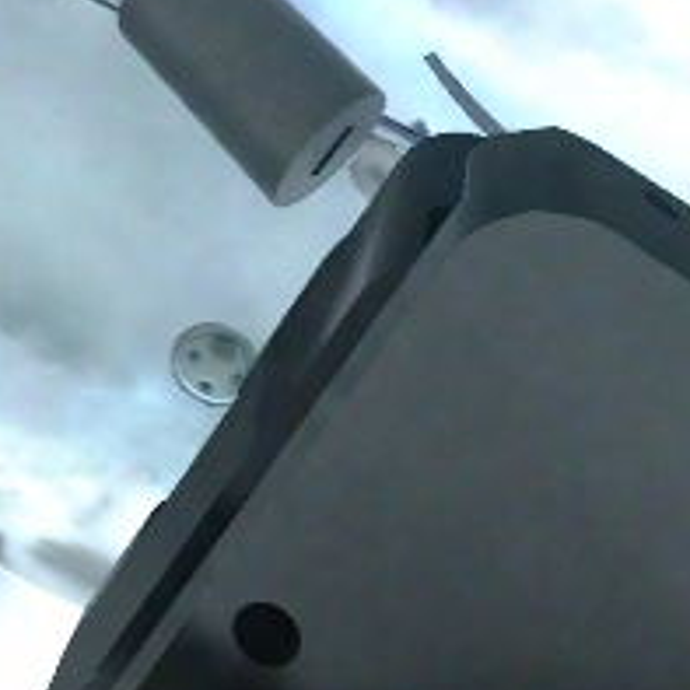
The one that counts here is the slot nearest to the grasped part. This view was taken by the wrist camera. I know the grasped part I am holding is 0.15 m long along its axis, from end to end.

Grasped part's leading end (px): [359, 151]
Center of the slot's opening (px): [332, 151]
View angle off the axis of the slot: 75°
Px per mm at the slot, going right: 5.5
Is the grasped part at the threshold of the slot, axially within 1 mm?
No
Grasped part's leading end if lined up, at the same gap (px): [346, 165]
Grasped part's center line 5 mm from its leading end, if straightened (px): [379, 171]
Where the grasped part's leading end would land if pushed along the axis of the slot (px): [345, 136]
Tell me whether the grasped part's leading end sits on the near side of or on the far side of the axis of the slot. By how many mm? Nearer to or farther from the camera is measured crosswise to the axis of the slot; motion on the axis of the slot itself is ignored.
Unclear from this view: probably between 7 mm to the near side and 4 mm to the far side. I'd look again from closer, or from another side.
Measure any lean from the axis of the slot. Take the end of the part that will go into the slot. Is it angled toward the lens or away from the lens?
Away from the lens
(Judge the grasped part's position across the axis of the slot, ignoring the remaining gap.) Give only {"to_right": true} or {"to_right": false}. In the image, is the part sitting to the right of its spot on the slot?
{"to_right": true}
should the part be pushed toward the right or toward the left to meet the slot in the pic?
toward the left
